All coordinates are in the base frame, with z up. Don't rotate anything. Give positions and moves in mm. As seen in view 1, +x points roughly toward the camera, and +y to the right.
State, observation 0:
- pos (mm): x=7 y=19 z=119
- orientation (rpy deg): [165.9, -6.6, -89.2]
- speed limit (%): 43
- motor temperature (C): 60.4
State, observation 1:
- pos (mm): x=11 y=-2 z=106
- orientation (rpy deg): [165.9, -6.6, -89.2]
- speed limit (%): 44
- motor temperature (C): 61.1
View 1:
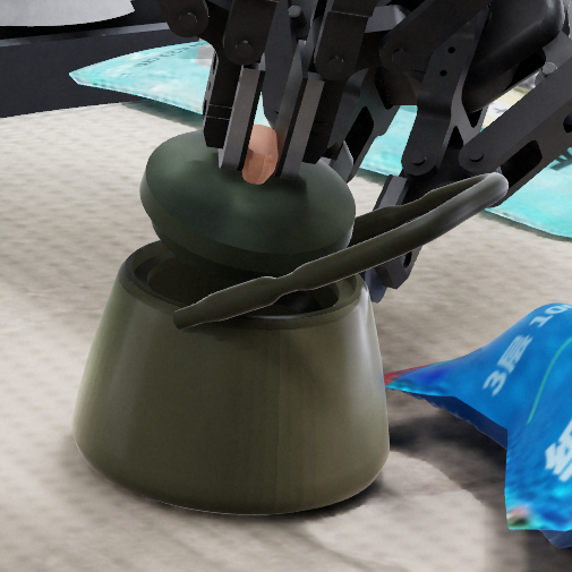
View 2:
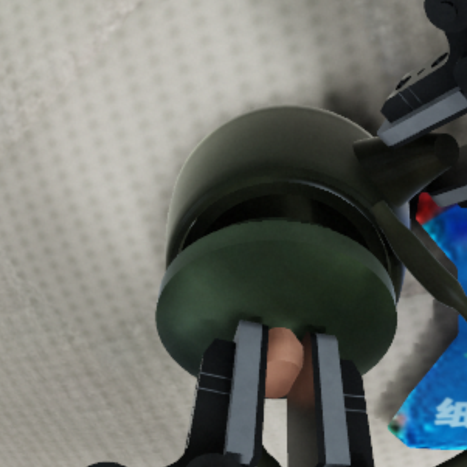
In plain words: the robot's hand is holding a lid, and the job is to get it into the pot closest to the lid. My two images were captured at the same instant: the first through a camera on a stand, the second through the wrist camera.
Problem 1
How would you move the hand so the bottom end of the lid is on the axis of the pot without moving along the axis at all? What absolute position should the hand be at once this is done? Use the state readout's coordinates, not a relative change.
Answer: x=15 y=0 z=106

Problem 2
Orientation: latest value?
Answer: [165.9, -6.6, -89.2]

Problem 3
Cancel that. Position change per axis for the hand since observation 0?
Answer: x=4 y=-21 z=-13
